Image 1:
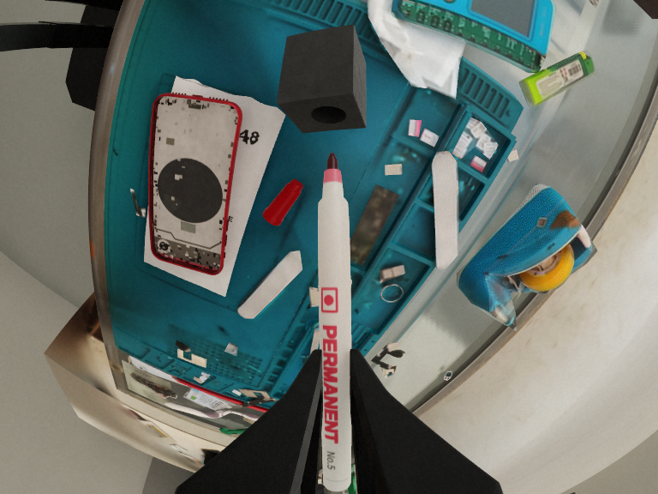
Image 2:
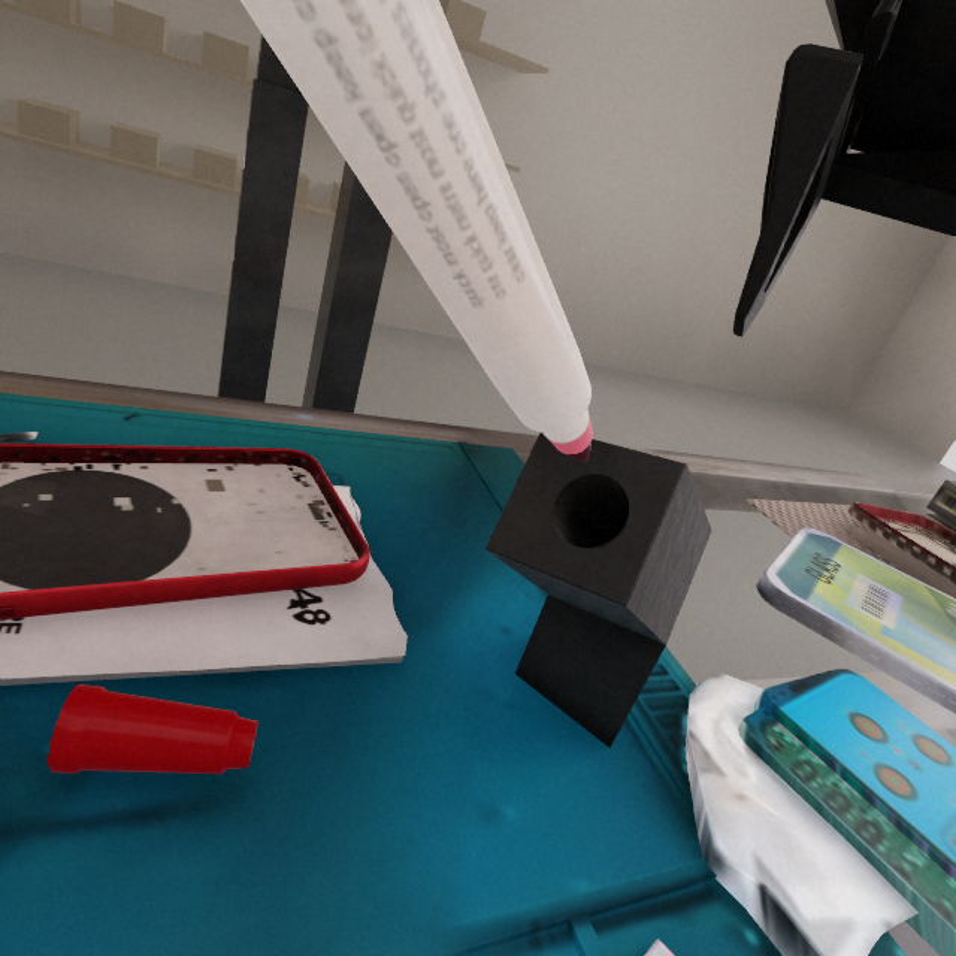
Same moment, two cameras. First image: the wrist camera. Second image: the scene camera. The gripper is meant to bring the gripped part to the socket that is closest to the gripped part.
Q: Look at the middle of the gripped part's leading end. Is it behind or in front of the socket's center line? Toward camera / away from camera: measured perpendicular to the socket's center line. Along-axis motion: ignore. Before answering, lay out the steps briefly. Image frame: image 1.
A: Image 1: leading end at [332, 152], socket at [328, 115]
Image 2: leading end at [584, 457], socket at [590, 510]
Let g be the gap along the axis, d the offset away from image 1's camera, and s the offset to the right in image 1
s ≈ 2.3 mm
In image 1 it looks 15.4 mm out along the axis: 0.87 g + 0.5 d = 15.4
In image 2 it looks 5.0 mm across the axis (right is positive): -0.97 d + 0.22 s = 5.0
Solving: g = 20.4 mm, d = -4.6 mm
Final answer: in front
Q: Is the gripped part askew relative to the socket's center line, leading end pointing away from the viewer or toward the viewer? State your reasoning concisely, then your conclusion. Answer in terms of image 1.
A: If it were straight, the gripped part would be seen about 67° from end-on
It's seen about 65° from end-on
Its rear end leans 67 - 65 = 2° toward the viewer, so its leading end points away from the viewer
Final answer: away
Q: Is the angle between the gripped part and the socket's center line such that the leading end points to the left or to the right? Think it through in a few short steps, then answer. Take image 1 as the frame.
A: Leading end at [332, 152]
50 mm back along its center line: [334, 275]
If it were straight, that would be at [326, 275]
The difference has a component of 8.0 px to the right
At about 2.62 px/mm, that's 8.0 / 2.62 = 3.1 mm
Its rear end leans asin(3.1 / 50) = 4° that way, so its leading end points to the left
Final answer: left
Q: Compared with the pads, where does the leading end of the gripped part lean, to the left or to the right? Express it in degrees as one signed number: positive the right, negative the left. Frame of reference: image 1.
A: 0
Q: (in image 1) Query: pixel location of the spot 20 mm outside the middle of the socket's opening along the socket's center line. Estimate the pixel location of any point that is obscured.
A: [326, 155]
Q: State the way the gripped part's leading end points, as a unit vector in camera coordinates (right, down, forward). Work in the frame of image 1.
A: [-0.02, -0.99, 0.11]
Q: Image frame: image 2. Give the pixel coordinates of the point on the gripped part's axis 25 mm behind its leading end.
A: [546, 385]
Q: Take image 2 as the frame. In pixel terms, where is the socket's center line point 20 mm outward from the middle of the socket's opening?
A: [558, 471]
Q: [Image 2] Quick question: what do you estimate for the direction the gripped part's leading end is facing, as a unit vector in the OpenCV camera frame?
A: [0.36, 0.38, 0.85]
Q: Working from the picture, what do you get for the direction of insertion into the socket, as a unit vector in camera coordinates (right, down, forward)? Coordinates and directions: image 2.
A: [0.42, 0.39, 0.82]
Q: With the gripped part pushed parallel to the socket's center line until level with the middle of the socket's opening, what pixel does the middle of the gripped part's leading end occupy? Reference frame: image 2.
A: [612, 499]
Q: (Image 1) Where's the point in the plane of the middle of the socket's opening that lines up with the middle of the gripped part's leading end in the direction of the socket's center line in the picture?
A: [334, 110]
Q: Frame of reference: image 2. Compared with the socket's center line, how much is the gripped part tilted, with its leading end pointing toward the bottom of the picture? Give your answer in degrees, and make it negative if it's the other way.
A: -1
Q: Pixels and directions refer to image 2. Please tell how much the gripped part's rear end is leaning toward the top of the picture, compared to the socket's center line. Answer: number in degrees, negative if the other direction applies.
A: -1
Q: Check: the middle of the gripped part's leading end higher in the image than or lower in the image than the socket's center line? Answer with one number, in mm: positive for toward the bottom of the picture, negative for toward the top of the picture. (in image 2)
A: -1.6
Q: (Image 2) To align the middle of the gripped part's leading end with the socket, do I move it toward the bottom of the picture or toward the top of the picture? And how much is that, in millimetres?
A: 1.6 mm down
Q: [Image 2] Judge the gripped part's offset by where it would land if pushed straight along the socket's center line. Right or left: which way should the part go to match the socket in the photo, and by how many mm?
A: Left, 4.9 mm
